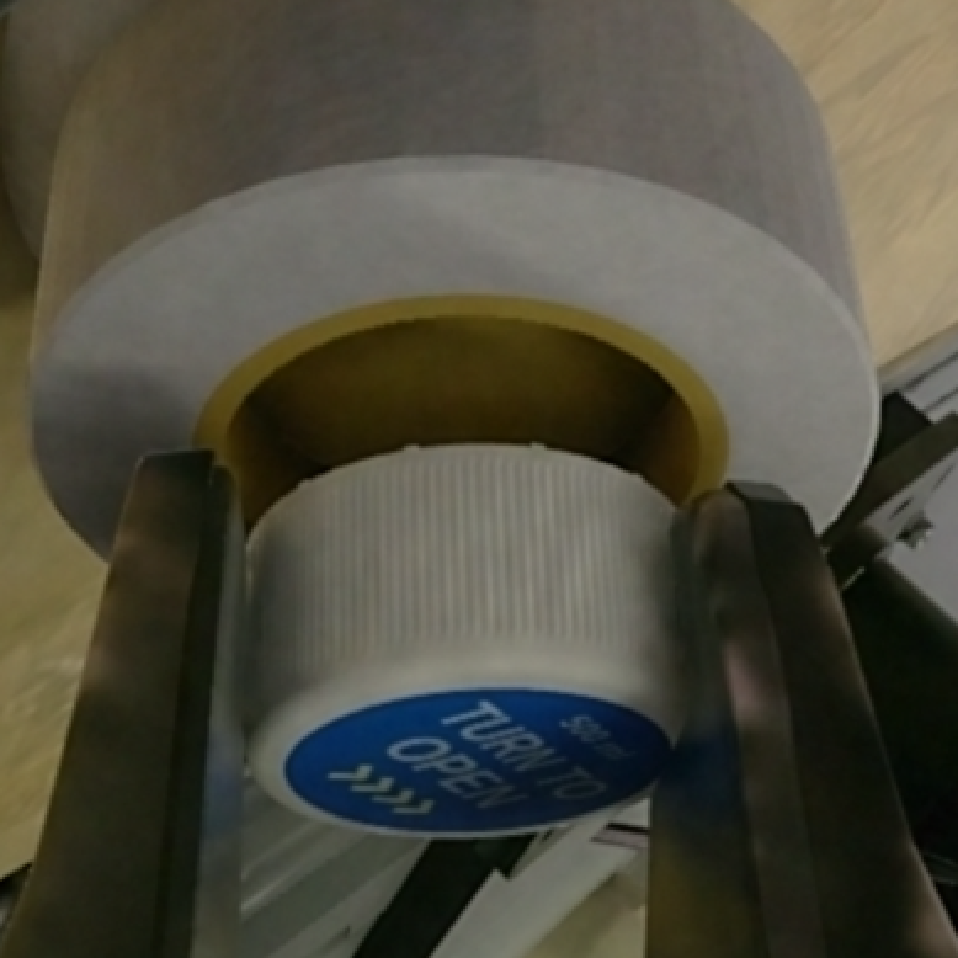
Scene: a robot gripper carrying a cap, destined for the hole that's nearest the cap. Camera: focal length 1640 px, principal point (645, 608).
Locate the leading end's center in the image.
(470, 560)
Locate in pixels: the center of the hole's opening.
(465, 471)
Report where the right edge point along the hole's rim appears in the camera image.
(700, 464)
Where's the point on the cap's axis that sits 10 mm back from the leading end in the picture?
(476, 692)
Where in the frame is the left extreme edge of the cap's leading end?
(246, 569)
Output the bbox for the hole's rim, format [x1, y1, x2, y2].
[221, 316, 700, 592]
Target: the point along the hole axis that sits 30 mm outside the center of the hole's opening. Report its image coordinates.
(481, 902)
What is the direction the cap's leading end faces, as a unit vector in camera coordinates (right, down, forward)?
[-0.09, -0.89, 0.45]
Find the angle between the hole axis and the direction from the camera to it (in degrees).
55
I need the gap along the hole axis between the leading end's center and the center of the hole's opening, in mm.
3.0
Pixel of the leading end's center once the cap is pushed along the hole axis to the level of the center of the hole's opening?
(469, 523)
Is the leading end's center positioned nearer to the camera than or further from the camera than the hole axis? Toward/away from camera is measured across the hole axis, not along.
Further
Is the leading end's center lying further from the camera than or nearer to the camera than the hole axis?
Further
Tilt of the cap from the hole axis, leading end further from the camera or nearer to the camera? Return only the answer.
Nearer
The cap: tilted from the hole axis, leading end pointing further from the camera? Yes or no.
No
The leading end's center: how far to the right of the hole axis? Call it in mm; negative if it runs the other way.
0.1
